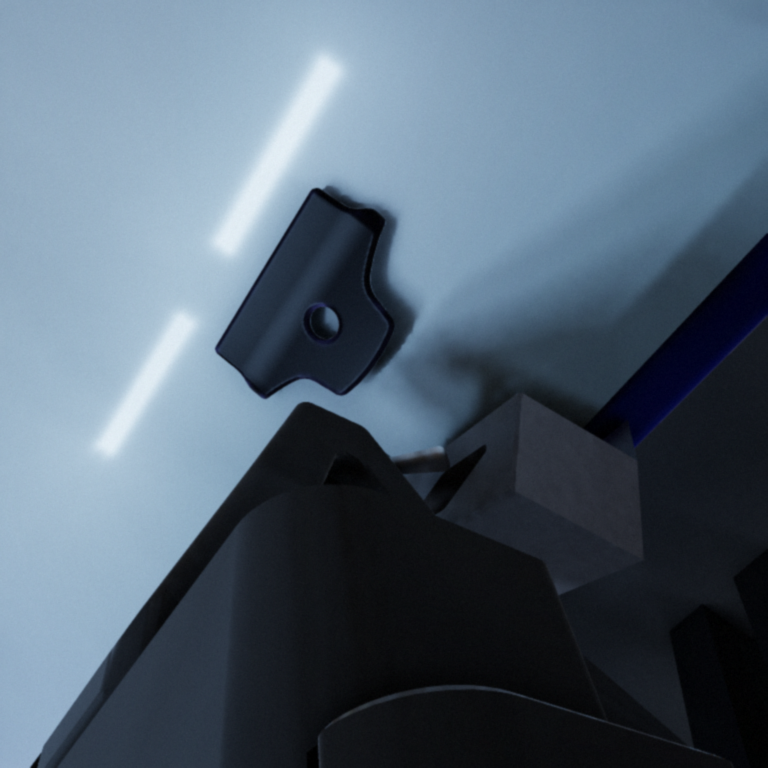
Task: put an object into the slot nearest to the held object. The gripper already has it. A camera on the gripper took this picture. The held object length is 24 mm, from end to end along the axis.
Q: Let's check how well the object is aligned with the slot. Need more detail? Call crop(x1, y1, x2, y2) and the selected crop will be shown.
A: crop(350, 350, 570, 570)
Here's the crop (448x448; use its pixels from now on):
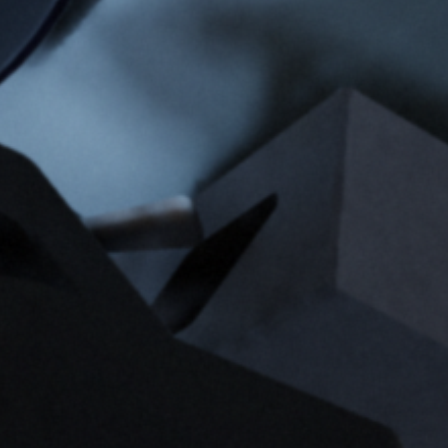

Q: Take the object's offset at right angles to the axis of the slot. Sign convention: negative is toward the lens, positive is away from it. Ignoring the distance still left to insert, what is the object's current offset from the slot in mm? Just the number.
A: 7

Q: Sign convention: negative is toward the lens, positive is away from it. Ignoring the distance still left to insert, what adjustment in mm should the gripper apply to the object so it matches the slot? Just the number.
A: -7

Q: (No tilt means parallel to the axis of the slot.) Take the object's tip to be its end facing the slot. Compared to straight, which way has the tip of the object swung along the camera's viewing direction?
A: Toward the camera

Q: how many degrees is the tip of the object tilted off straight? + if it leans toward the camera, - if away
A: +2°

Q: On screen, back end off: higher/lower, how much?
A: Higher, 2°

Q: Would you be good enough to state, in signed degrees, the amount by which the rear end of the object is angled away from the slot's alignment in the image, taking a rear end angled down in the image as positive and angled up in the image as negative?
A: -2°
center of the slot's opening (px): (191, 285)
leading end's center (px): (142, 300)
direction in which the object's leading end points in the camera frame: [0.83, 0.49, 0.26]
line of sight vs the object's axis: 68 degrees

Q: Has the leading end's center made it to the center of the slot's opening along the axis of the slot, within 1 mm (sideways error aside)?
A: yes
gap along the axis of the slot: 1 mm
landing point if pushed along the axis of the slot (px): (148, 303)
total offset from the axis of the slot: 7 mm
